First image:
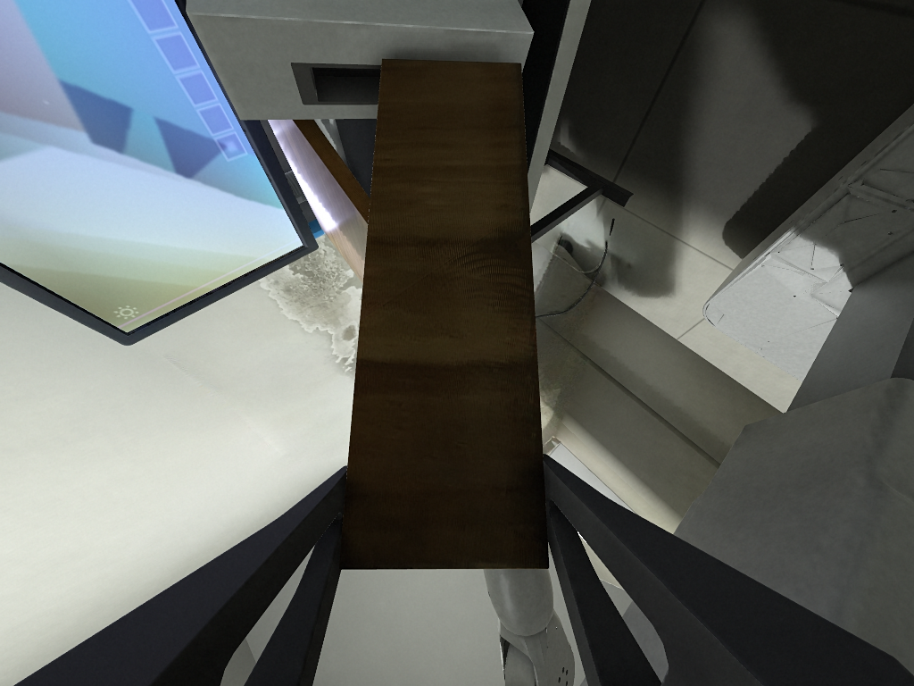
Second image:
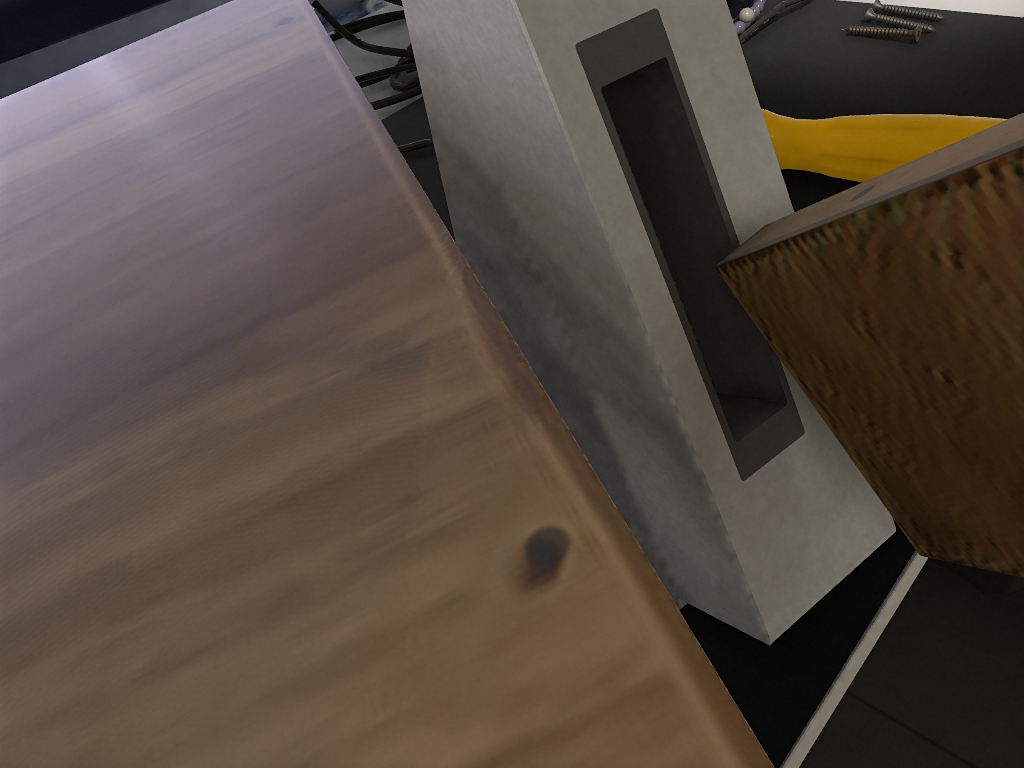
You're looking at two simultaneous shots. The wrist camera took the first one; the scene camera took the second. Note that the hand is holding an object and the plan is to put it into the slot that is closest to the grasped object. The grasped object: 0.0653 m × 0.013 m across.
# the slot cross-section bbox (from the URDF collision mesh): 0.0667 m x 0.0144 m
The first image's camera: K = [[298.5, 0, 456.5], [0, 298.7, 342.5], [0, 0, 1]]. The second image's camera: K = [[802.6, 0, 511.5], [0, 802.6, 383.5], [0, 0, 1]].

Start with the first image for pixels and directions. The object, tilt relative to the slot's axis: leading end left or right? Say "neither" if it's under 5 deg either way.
right
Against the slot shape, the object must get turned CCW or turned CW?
CW
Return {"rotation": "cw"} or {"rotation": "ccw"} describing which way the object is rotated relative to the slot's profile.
{"rotation": "ccw"}
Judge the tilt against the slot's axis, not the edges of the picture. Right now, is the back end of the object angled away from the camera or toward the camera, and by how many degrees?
Away from the camera, 1.7 degrees
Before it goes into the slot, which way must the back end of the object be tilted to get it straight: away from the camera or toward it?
The back end must be tilted 1.7° toward the camera.
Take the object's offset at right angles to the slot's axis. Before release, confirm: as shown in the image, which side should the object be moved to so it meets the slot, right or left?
Left
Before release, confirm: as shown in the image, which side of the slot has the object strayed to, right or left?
Right
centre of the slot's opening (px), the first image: (383, 86)
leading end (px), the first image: (451, 75)
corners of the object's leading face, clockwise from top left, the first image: (381, 57), (521, 62), (515, 91), (387, 87)
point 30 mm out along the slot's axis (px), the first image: (394, 127)
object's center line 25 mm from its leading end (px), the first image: (451, 116)
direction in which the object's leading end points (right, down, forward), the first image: [0.01, -0.97, 0.23]
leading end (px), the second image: (843, 393)
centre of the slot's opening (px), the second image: (702, 260)
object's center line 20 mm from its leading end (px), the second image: (927, 388)
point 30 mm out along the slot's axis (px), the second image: (844, 251)
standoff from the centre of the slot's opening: 10.3 mm
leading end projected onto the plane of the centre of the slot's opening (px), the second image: (798, 387)
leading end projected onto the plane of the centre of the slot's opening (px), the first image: (447, 61)
